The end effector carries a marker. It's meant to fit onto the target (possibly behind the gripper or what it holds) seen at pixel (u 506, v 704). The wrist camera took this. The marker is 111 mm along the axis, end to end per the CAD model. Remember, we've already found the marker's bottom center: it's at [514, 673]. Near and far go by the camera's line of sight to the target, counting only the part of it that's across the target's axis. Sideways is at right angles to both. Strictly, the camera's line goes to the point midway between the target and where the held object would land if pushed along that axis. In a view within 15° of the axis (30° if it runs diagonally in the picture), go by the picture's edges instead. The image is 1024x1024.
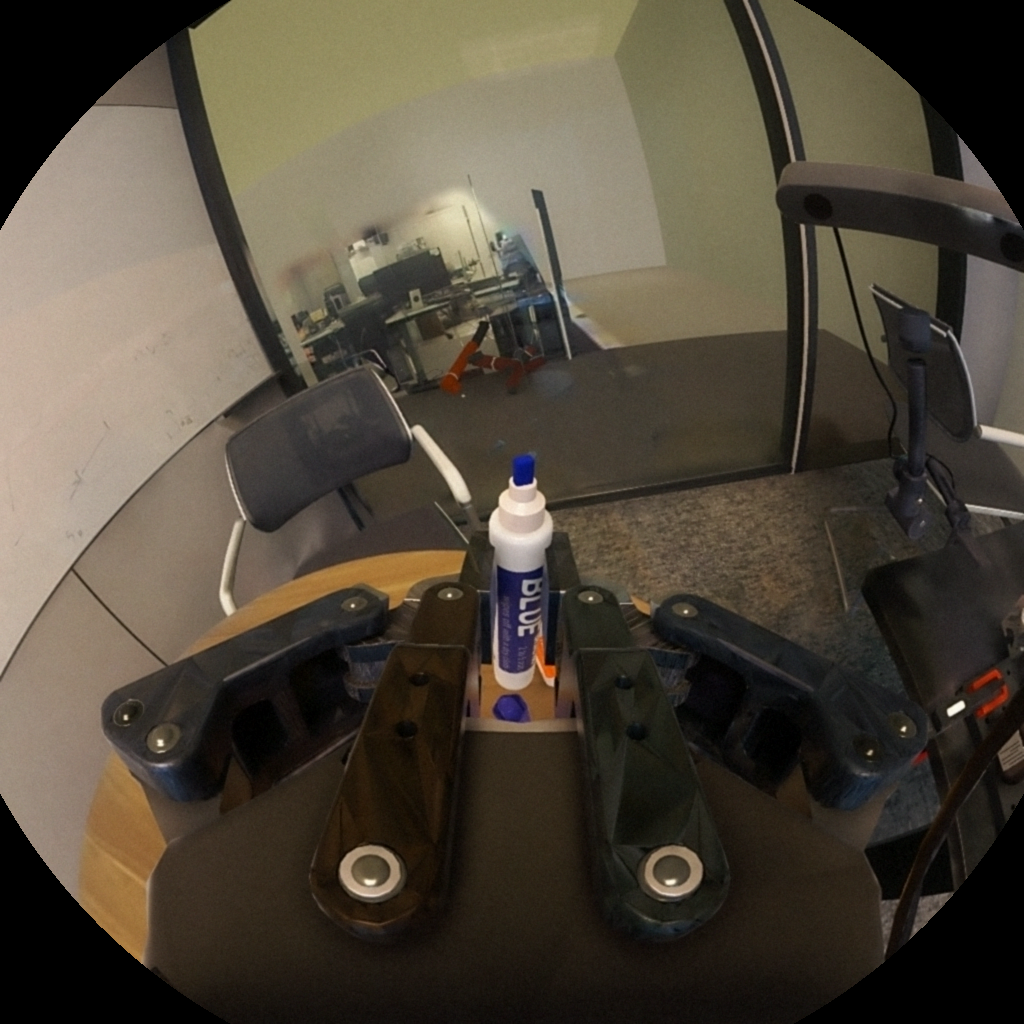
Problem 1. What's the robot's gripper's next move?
Tilt the marker's back end 13° left and 10° away from the camera, pivoting on its bottom. Move the marker 11.0 mm left and 10.4 mm away from the camera. Then push it straight on.
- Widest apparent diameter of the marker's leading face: 39 px
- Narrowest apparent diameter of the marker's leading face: 34 px
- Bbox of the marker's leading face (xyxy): [494, 656, 533, 690]
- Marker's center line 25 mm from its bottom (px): [515, 645]
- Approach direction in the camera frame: [0.25, 0.76, 0.60]
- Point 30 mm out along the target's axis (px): [490, 679]
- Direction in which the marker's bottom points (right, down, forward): [-0.02, 0.75, 0.66]
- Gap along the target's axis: 40.9 mm
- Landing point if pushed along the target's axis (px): [533, 708]
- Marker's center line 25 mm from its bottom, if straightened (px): [498, 644]
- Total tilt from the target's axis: 16°
